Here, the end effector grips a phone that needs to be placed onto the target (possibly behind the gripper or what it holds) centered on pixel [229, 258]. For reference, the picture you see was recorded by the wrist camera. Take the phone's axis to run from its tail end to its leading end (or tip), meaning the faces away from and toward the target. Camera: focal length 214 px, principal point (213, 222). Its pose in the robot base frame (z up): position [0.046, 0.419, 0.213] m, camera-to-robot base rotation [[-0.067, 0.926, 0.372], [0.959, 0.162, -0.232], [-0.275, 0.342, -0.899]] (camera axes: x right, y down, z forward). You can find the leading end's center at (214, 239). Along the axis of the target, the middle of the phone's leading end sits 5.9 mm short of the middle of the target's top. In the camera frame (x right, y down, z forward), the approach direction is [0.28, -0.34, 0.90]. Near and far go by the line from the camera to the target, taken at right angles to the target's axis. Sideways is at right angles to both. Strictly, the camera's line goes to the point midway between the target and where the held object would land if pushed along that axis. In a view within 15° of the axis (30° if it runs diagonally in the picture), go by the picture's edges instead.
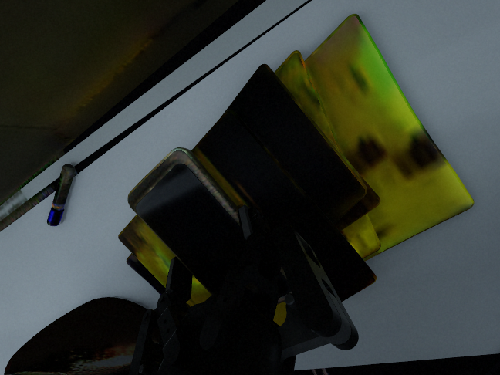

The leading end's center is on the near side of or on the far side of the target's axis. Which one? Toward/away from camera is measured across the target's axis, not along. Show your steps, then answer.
Leading end at (214, 239), target at (229, 258)
Gap along the axis ≈ 5.9 mm
Pushed straight on, it lands at (215, 237)
Its miss has a component of 12.3 px to the near side
Scale that way ≈ 0.93 px/mm
Offset = 12.3 / 0.93 = 13.2 mm
So: near side
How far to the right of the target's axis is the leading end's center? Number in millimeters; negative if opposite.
-20.6
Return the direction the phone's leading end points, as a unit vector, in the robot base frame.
[-0.02, -0.05, -1.00]
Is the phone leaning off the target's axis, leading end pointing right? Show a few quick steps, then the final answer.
Leading end at (214, 239)
10 mm back along its center line: (211, 244)
If it were straight, that would be at (210, 244)
The difference has a component of 0.6 px right
At about 1.16 px/mm, that's 0.6 / 1.16 = 0.5 mm
Its tail end leans asin(0.5 / 10) = 3° that way, so its leading end points left
So: no
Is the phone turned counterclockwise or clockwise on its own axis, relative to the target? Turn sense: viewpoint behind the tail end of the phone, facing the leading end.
clockwise
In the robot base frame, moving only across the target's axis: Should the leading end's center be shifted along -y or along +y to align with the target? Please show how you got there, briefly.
Move right ≈ 20.6 mm, along [0.34, 0.94, 0.00]
Move to the far side ≈ 13.3 mm, along [0.94, -0.34, 0.00]
y: 20.6 × 0.94 + 13.3 × -0.34 = 14.8 mm
So: +y
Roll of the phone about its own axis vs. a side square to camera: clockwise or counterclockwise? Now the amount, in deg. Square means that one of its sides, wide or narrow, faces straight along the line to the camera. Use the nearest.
clockwise, 24 degrees
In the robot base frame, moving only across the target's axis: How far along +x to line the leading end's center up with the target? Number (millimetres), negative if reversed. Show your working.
Move right ≈ 20.6 mm, along [0.34, 0.94, 0.00]
Move to the far side ≈ 13.3 mm, along [0.94, -0.34, 0.00]
x: 20.6 × 0.34 + 13.3 × 0.94 = 19.5 mm
So: +19.5
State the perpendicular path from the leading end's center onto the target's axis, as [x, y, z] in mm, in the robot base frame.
[19.5, 14.9, 0.0]
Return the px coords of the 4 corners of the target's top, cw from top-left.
(230, 105), (386, 287), (229, 355), (114, 237)
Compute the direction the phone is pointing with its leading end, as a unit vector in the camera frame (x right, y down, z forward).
[0.23, -0.36, 0.90]
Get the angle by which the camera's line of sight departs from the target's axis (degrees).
32 degrees
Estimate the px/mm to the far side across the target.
0.9
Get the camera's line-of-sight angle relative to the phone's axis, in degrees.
30 degrees
